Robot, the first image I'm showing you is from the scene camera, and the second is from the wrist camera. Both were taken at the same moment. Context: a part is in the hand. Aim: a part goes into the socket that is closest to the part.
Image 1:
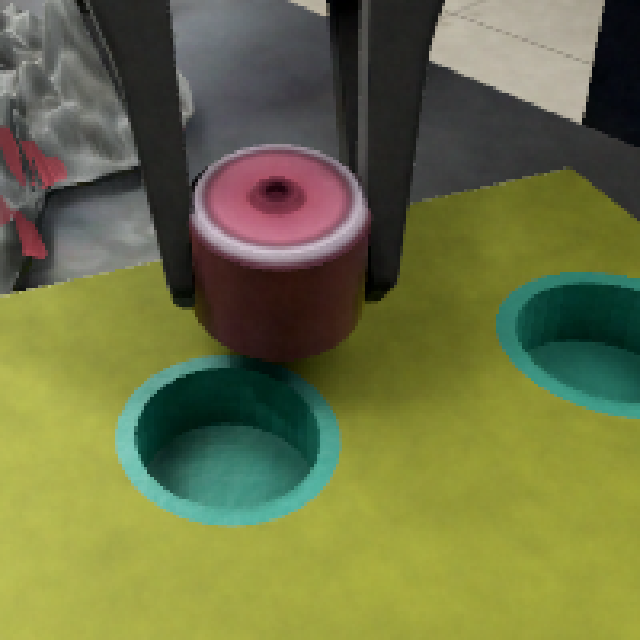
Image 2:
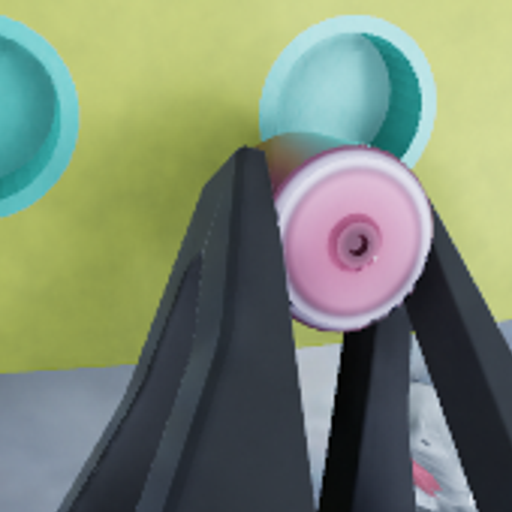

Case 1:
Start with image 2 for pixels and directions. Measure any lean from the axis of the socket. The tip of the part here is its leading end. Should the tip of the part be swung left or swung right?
It should be swung right.
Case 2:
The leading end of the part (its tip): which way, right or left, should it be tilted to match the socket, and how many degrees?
Right, 2°
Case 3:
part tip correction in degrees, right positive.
2
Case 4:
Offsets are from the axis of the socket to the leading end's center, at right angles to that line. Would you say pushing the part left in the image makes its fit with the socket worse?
Yes
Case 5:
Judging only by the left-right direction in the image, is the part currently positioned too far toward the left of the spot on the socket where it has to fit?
Yes
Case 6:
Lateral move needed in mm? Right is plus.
13.6 mm
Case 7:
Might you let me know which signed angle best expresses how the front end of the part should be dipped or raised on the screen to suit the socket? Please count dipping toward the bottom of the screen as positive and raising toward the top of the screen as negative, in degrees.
-7°
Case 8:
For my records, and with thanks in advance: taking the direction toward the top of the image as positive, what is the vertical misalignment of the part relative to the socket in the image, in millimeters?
-12.7 mm
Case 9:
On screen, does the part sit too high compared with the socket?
No
